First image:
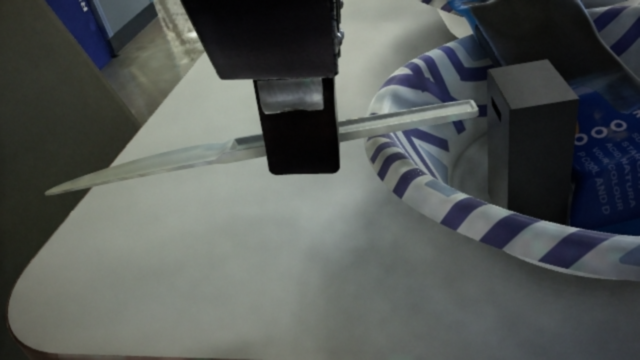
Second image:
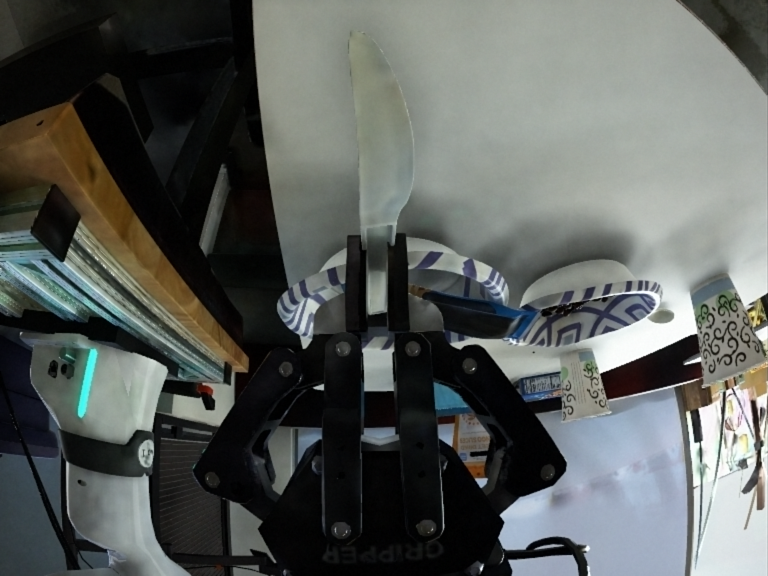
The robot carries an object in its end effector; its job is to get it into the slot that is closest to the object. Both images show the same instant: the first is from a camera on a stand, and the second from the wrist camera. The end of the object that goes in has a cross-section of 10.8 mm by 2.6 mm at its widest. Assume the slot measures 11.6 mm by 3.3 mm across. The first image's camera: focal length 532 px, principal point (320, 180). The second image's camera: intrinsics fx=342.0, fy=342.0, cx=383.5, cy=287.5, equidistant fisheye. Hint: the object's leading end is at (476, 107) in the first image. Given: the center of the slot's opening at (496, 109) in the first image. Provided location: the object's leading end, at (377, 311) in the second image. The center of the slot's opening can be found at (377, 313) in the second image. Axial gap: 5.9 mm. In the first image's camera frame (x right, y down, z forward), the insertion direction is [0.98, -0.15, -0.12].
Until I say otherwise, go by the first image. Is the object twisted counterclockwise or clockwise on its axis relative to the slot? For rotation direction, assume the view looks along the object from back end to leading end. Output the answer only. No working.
counterclockwise

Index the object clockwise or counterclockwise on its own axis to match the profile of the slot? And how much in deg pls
9° clockwise

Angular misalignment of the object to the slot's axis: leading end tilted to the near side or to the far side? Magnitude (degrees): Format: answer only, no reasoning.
1° to the near side

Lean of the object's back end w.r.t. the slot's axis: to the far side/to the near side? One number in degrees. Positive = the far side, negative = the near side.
1

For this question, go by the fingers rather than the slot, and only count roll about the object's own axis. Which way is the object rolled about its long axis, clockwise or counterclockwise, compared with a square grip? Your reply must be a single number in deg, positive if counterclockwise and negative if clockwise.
9

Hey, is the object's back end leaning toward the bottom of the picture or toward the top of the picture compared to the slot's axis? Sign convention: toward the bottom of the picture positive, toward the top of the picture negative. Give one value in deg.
1

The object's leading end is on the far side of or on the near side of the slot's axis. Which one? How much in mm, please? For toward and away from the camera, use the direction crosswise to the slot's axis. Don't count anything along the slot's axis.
1 mm to the near side
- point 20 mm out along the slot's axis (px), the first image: (429, 120)
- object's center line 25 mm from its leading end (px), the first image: (393, 123)
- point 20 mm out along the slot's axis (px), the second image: (377, 298)
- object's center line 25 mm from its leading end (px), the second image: (377, 290)
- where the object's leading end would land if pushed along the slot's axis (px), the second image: (377, 315)
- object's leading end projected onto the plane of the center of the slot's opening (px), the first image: (496, 104)

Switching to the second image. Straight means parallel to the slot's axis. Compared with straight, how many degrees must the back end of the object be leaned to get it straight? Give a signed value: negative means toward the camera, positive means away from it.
-2°

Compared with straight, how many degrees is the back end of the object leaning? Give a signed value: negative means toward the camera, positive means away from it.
+2°

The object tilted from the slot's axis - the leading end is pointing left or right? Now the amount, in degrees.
1° left
